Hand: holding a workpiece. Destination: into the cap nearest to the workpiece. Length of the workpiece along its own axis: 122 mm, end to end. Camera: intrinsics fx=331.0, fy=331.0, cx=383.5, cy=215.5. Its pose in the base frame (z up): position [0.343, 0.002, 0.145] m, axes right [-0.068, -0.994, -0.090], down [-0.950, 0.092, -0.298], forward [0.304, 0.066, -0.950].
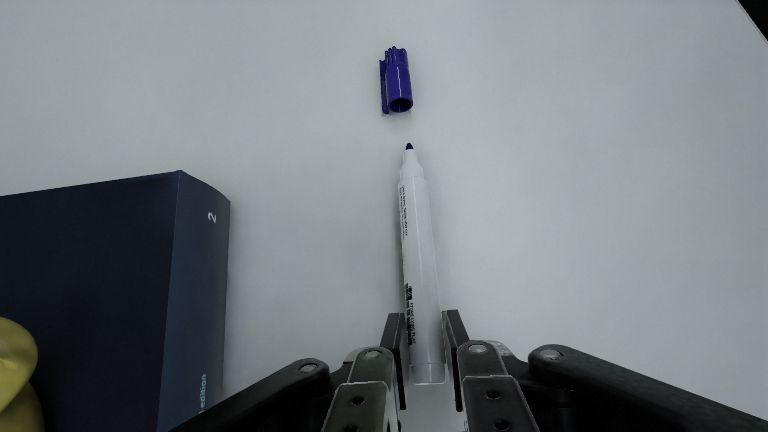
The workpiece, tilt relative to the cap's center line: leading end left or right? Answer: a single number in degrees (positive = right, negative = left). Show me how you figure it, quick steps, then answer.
Leading end at (408, 143)
50 mm back along its center line: (415, 220)
If it were straight, that would be at (417, 228)
The difference has a component of 1.5 px left
At about 1.98 px/mm, that's 1.5 / 1.98 = 0.8 mm
Its back end leans asin(0.8 / 50) = 1° that way, so its leading end points right
Answer: +1
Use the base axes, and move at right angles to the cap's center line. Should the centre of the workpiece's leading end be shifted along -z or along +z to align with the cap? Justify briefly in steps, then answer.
Move right ≈ -2.7 mm, along [0.00, -1.00, 0.02]
Move farther from the camera ≈ 3.3 mm, along [0.00, -0.02, -1.00]
z: -2.7 × 0.02 + 3.3 × -1.0 = -3.4 mm
Answer: -z
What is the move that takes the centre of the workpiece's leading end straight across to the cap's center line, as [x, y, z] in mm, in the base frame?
[0.0, 2.6, -3.4]
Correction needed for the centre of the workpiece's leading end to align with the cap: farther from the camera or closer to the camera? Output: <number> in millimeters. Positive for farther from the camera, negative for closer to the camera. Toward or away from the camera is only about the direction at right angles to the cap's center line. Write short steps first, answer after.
Leading end at (408, 143), cap at (400, 105)
Gap along the axis ≈ 28.0 mm
Pushed straight in, it lands at (404, 101)
Its miss has a component of 3.4 px closer to the camera
Scale that way ≈ 1.04 px/mm
Offset = 3.4 / 1.04 = 3.3 mm
Answer: +3.3
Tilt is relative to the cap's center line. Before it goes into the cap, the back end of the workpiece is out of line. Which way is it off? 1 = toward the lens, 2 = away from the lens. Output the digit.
1
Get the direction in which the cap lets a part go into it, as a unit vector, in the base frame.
[1.00, 0.00, 0.00]
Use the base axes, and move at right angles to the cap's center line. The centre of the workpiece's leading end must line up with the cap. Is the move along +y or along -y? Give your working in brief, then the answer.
Move right ≈ -2.7 mm, along [0.00, -1.00, 0.02]
Move farther from the camera ≈ 3.3 mm, along [0.00, -0.02, -1.00]
y: -2.7 × -1.0 + 3.3 × -0.02 = 2.6 mm
Answer: +y
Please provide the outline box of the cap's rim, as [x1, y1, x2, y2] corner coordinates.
[389, 98, 411, 111]
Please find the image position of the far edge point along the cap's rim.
(401, 111)
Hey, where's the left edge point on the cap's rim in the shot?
(389, 106)
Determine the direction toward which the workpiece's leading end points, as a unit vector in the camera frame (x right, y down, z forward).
[-0.03, -0.87, 0.49]
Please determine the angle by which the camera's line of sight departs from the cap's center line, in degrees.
54
